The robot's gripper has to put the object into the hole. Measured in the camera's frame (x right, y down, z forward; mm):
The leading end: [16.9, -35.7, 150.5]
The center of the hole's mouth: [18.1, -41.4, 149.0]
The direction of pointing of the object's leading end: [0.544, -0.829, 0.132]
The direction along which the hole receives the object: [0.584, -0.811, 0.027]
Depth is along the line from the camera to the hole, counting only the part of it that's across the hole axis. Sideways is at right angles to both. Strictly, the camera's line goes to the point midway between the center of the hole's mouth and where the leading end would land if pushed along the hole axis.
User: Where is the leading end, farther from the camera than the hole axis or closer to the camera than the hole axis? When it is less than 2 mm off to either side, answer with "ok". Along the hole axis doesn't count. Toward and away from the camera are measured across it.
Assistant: ok

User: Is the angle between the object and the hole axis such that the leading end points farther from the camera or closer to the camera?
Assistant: farther

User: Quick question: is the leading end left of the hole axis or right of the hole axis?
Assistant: right

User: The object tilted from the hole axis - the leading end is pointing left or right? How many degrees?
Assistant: 2° left
